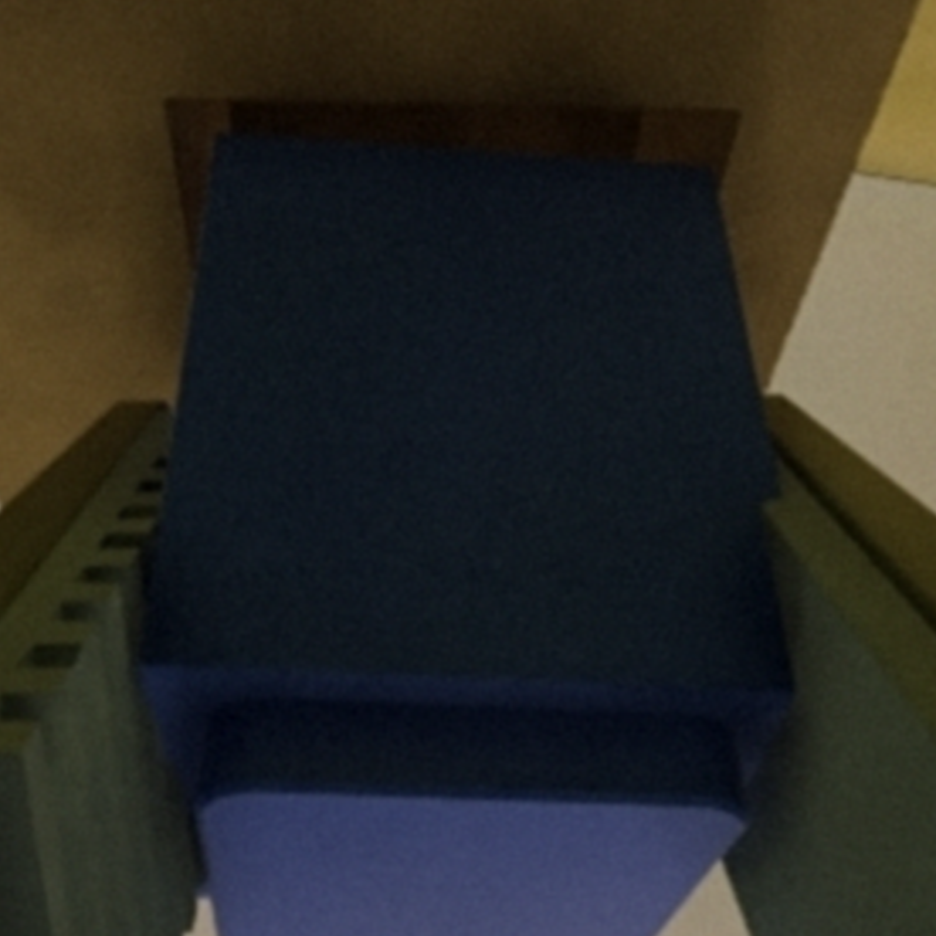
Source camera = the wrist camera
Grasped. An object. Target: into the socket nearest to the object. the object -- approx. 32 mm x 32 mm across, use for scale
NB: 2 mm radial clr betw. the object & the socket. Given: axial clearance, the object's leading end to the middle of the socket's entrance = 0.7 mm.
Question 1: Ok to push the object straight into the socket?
No. Twist the object 3 deg counterclockwise, as seen from its rear end. Then slide it straight in.

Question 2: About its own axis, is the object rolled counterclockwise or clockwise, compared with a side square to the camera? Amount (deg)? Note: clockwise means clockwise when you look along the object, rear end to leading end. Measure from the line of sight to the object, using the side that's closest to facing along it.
7 deg clockwise

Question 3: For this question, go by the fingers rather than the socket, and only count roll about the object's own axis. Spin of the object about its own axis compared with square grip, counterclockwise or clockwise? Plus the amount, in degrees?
5 deg clockwise

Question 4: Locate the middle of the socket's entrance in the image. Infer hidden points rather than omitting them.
[441, 317]

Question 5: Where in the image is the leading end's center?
[442, 330]

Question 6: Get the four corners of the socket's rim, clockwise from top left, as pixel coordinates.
[162, 97], [743, 108], [638, 473], [224, 467]

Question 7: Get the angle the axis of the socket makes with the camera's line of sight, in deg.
44

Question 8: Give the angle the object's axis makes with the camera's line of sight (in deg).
45

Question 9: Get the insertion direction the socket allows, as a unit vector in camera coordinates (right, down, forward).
[0.00, -0.84, 0.55]

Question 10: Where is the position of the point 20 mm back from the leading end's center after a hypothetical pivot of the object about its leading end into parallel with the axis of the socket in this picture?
[447, 549]

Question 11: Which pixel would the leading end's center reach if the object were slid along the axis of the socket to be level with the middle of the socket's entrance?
[442, 323]
